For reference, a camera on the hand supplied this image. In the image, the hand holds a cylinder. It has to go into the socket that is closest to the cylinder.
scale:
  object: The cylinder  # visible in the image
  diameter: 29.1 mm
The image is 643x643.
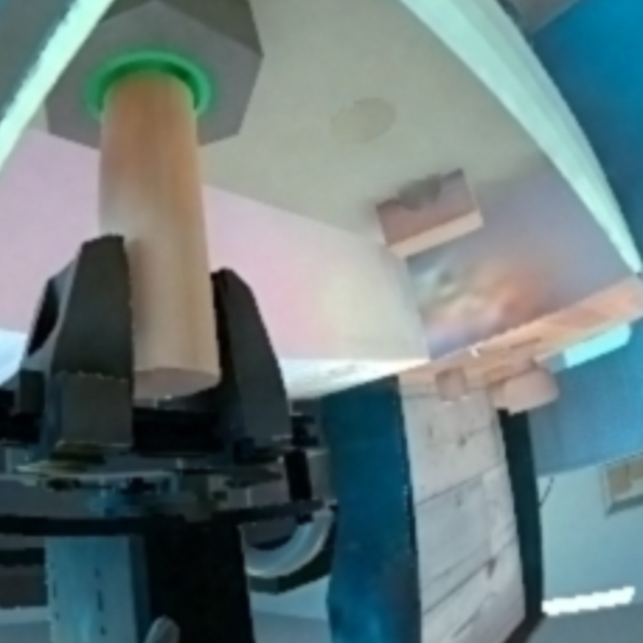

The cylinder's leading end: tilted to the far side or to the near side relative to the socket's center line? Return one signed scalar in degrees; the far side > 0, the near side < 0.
4

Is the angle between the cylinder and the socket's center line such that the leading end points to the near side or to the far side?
Far side

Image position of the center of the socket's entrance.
[148, 97]

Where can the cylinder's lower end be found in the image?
[148, 104]

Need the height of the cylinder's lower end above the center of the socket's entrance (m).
0.0034 m

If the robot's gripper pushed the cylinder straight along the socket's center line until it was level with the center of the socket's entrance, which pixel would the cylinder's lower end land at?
[148, 96]

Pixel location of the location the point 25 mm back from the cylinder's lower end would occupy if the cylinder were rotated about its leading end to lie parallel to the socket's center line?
[151, 168]

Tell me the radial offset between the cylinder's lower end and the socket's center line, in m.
0.0004 m
